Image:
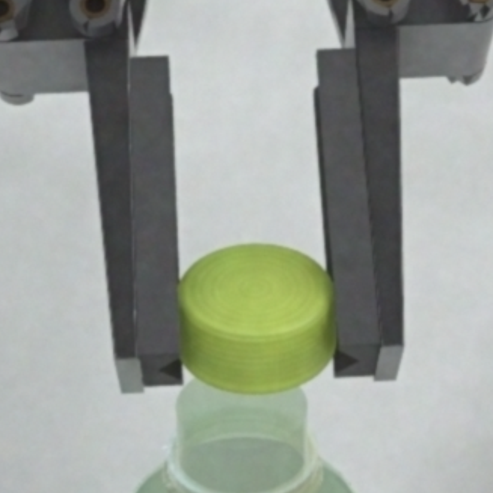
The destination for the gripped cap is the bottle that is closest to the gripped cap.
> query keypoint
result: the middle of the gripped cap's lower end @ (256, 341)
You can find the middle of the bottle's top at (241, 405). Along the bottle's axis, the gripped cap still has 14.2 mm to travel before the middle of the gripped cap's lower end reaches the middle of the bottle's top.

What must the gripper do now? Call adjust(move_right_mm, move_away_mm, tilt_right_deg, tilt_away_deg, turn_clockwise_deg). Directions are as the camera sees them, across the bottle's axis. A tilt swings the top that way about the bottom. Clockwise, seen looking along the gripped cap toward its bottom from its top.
adjust(-3.0, -1.8, 0, 3, 0)
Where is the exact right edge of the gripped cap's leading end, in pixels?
(336, 339)
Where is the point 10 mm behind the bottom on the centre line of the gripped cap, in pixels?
(255, 300)
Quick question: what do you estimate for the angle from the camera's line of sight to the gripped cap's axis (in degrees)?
50
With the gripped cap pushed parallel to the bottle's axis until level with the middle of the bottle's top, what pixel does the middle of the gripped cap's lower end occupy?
(256, 399)
